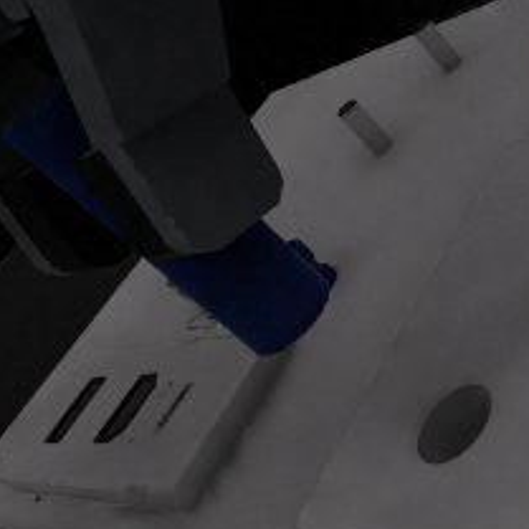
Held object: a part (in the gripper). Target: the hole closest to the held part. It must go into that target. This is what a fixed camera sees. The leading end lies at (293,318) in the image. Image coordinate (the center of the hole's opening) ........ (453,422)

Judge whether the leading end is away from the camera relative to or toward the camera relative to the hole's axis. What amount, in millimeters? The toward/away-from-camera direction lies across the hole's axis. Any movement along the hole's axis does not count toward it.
4 mm away
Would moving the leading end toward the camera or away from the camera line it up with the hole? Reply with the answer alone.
toward
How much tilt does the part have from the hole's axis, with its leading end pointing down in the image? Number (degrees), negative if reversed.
1
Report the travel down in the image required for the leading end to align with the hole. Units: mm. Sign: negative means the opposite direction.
-5
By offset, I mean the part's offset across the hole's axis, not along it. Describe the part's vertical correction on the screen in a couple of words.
Move it up
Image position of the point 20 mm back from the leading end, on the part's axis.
(203,237)
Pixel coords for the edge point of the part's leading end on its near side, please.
(308,332)
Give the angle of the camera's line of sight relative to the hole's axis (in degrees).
56
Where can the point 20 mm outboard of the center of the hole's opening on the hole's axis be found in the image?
(380,357)
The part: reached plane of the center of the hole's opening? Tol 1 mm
no
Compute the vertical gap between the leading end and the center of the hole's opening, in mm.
35
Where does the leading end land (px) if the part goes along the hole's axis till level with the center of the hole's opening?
(427,434)
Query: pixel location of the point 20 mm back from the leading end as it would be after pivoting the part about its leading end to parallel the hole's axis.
(201,239)
